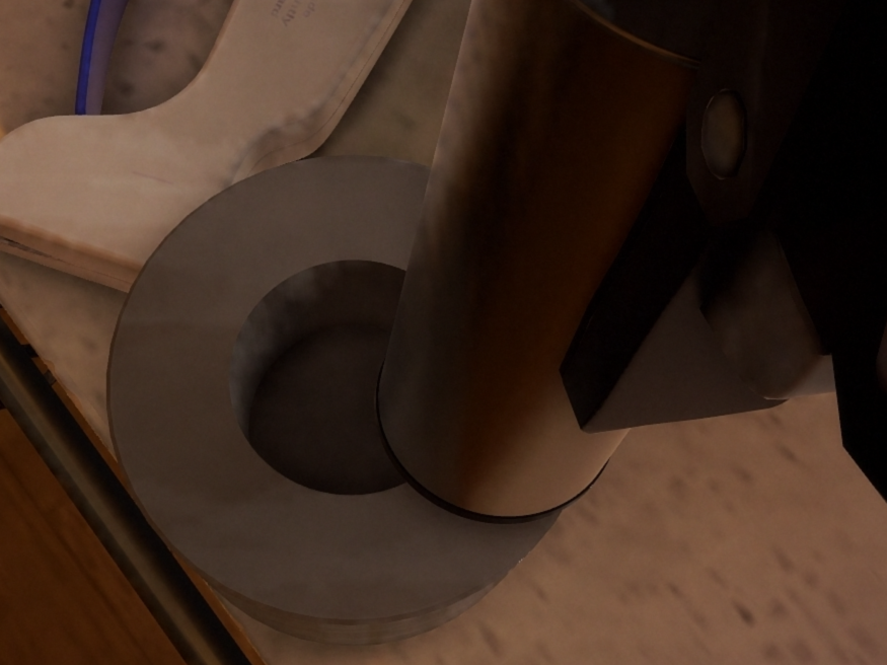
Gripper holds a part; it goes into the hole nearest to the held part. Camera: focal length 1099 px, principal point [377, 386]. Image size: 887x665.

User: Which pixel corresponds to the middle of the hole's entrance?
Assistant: [352, 373]
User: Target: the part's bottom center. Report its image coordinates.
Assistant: [494, 410]
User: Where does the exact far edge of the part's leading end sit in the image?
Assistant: [507, 308]
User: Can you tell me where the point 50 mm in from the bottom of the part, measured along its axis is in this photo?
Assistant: [601, 176]
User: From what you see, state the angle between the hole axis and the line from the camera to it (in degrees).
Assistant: 17°
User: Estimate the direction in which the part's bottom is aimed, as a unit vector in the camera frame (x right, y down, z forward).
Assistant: [-0.11, 0.46, 0.88]
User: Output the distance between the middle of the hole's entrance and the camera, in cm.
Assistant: 16.4 cm
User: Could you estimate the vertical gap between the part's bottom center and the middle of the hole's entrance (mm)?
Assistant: 13 mm
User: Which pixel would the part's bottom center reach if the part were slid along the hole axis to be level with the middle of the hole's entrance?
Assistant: [484, 434]
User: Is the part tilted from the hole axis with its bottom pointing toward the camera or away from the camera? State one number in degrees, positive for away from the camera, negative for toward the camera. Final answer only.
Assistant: -12
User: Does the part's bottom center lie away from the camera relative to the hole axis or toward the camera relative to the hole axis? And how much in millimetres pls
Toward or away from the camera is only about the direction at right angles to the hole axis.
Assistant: toward, 6 mm
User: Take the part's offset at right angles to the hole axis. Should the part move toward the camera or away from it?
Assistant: away
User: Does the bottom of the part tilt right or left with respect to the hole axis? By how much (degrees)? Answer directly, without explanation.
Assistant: left, 3°
